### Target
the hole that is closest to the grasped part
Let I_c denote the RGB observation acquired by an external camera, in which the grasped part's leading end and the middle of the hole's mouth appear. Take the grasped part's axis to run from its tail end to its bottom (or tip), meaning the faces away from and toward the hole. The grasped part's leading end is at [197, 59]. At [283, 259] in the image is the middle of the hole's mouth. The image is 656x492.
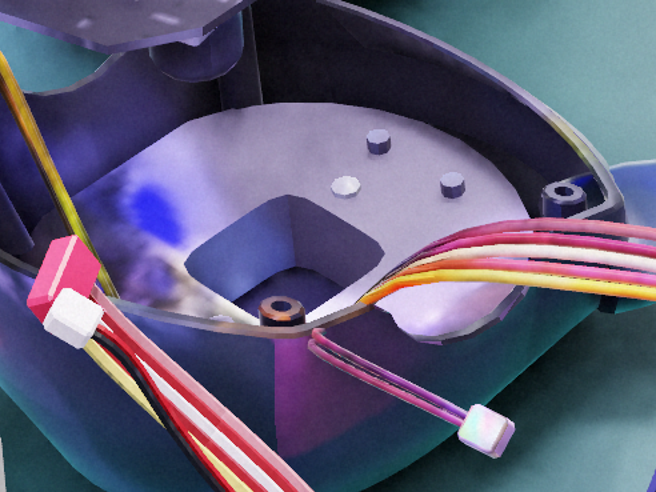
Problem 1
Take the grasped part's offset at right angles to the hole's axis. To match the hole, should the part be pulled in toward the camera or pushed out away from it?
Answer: Pulled in
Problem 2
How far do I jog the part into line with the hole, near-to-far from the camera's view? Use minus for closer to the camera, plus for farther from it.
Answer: -5.3 mm
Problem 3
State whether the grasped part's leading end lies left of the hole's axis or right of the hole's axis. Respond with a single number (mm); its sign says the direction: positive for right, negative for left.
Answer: -7.9
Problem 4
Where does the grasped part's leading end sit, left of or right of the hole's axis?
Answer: left
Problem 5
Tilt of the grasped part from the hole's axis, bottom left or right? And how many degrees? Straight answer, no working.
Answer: left, 2.4°
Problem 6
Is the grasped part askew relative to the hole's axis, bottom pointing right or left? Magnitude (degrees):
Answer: left, 2.4°
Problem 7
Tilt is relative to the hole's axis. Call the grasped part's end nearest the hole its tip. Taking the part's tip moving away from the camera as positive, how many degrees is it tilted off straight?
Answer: -2.2°
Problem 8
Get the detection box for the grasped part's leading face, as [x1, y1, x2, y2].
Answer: [150, 32, 244, 86]
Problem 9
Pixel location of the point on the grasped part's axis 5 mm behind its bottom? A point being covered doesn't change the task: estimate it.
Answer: [194, 26]
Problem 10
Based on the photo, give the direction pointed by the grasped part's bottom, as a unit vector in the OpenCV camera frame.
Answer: [0.08, 0.76, 0.65]
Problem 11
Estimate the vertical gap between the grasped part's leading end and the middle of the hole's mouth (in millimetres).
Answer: 30.1 mm
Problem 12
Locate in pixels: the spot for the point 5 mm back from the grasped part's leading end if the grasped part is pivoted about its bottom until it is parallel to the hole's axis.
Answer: [193, 27]
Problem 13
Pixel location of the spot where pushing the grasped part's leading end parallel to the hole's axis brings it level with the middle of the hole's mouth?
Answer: [220, 240]
